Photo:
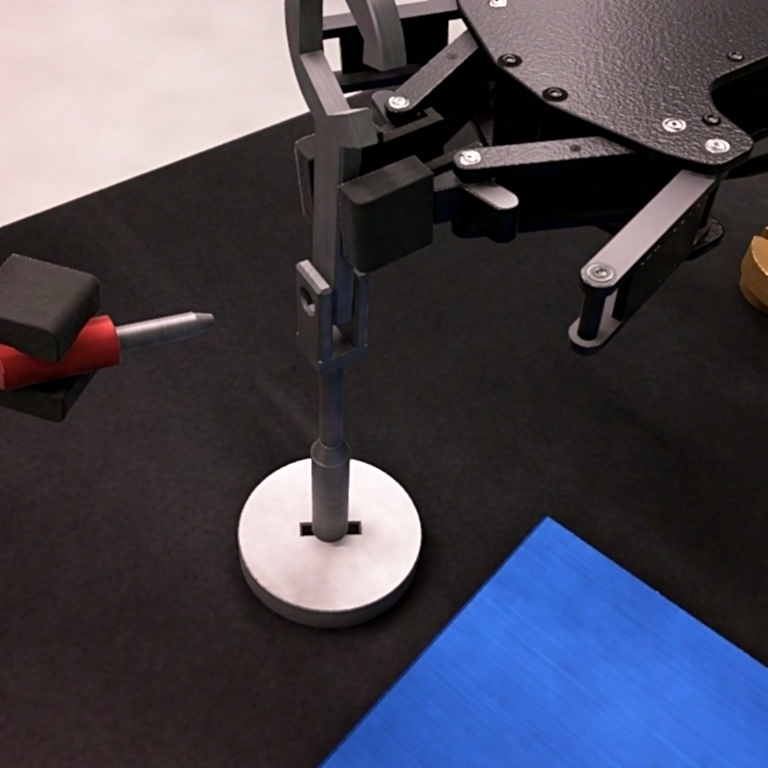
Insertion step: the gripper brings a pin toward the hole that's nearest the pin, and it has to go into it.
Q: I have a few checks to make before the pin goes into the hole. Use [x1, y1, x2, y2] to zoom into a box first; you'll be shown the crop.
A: [110, 200, 400, 490]
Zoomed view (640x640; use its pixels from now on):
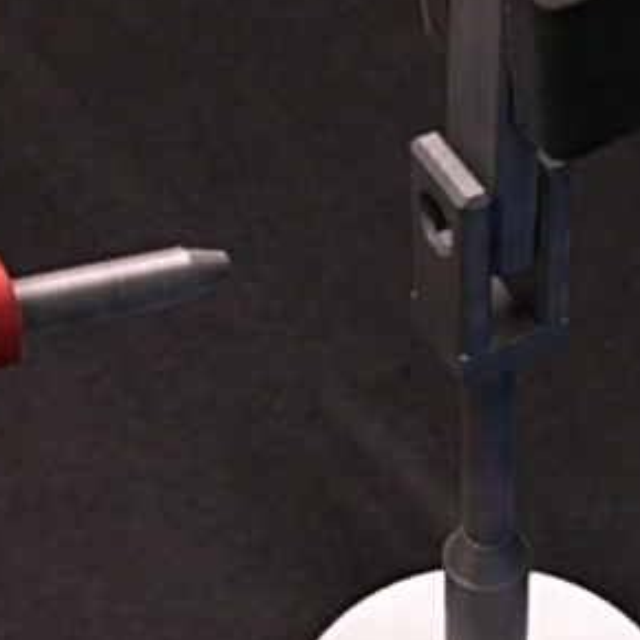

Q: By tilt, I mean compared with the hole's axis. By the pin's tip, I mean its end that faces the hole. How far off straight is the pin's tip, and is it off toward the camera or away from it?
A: 7.7°, away from the camera

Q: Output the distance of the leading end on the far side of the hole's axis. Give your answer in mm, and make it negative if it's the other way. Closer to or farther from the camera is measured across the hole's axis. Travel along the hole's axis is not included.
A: -2

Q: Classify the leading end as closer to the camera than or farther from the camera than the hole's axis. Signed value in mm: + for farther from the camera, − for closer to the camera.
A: -2

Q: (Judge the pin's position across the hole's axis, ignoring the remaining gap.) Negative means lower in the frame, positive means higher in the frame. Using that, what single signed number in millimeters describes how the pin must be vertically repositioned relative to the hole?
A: -3 mm

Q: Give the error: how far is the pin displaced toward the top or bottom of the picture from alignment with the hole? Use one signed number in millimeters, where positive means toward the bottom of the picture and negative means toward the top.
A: -3 mm

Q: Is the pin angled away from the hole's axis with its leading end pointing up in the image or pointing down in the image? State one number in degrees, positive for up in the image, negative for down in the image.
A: -6.9

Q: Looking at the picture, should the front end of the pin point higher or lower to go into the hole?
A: higher

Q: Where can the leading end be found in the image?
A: (227, 265)

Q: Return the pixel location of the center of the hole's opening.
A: (436, 222)

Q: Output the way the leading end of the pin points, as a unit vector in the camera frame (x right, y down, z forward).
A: [0.83, -0.23, 0.51]

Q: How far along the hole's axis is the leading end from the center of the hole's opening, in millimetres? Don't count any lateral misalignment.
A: 22 mm

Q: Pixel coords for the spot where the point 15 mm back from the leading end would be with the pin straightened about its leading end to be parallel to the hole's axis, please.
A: (77, 316)

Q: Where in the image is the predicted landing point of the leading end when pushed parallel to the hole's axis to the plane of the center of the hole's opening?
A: (434, 193)
